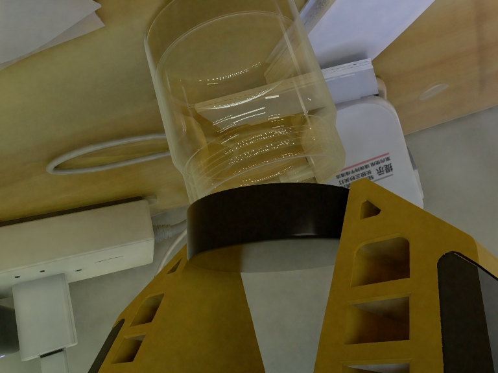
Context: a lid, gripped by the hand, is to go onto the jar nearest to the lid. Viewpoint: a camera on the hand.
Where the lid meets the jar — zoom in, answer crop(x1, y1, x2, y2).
crop(160, 40, 450, 330)
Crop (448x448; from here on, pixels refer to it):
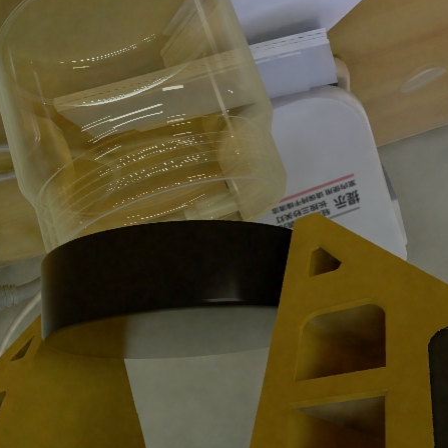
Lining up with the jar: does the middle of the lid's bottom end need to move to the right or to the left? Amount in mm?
0 mm
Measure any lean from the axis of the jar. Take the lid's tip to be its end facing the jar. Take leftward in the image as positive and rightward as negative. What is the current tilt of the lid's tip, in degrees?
-12°
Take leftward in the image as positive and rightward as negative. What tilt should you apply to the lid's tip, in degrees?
12°
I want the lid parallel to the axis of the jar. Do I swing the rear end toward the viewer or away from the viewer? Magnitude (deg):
Away, 4 degrees
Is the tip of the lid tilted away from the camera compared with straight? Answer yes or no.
yes
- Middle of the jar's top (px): [170, 228]
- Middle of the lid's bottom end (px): [180, 261]
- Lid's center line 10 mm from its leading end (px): [184, 316]
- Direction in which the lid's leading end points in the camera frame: [-0.06, -0.94, 0.34]
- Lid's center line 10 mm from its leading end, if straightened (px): [197, 314]
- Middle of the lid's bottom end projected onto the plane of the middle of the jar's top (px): [169, 228]
